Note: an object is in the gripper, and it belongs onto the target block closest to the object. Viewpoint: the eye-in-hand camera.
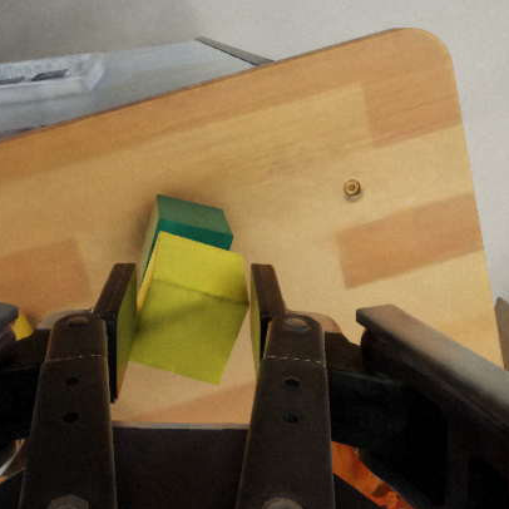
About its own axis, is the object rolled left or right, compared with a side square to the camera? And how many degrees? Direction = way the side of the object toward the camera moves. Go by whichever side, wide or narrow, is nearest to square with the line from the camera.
right, 15°
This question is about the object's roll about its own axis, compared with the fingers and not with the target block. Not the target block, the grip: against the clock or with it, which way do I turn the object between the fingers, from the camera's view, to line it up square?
against
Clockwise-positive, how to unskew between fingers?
-18°
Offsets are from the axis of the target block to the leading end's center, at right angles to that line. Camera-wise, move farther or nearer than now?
Farther
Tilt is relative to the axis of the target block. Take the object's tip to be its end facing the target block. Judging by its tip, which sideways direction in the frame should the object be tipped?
Left
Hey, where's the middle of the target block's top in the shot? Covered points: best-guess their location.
(186, 263)
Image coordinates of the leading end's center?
(188, 279)
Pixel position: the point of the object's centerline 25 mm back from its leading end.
(186, 325)
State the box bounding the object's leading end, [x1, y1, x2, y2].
[135, 229, 243, 326]
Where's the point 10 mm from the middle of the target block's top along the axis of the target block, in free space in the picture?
(188, 276)
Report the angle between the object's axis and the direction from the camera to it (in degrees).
31°
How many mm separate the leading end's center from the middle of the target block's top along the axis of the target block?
18 mm
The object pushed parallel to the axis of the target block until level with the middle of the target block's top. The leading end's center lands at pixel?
(184, 255)
